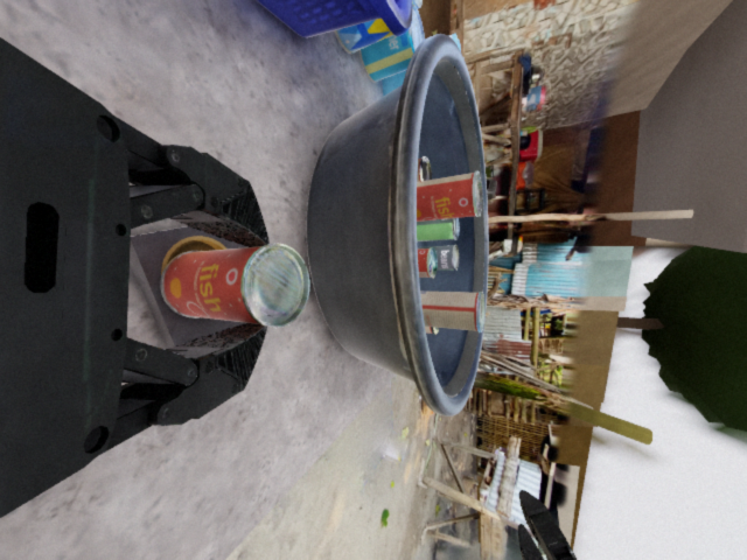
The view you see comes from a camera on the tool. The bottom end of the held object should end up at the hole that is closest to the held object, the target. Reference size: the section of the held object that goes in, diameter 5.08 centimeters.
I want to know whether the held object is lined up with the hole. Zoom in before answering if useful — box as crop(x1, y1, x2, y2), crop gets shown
crop(100, 170, 320, 390)
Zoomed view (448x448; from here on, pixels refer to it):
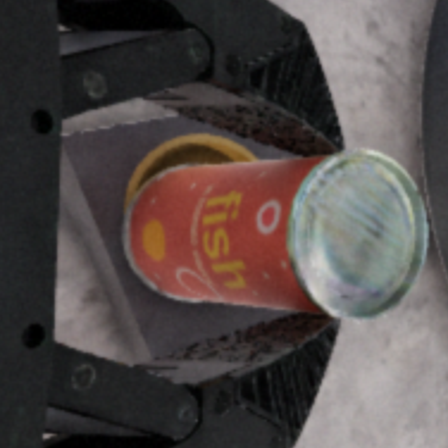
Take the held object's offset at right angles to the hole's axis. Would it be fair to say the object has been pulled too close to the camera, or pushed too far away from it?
pulled
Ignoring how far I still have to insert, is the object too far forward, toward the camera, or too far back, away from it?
It's too far forward.
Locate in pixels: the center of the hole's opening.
(210, 210)
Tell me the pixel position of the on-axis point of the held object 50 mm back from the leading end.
(287, 234)
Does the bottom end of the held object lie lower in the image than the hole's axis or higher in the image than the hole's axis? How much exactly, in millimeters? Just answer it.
Lower, 8.4 mm
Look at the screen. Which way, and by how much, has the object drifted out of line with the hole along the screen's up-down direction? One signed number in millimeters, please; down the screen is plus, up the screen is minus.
+8.4 mm
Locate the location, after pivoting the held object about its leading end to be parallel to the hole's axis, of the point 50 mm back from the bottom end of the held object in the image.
(288, 234)
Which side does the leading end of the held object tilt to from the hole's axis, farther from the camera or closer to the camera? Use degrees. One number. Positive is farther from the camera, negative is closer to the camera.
0.3
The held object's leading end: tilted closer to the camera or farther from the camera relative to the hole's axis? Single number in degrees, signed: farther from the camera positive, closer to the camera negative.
0.3
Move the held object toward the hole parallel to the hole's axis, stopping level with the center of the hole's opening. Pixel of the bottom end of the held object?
(199, 232)
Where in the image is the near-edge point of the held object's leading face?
(121, 232)
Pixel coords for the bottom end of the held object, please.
(200, 232)
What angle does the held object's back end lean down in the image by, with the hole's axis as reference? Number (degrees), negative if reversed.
-0.4
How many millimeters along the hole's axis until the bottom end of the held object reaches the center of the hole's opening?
0.3 mm
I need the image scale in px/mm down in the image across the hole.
2.6
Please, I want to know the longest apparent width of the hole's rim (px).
140 px
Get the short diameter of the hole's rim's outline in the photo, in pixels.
136 px
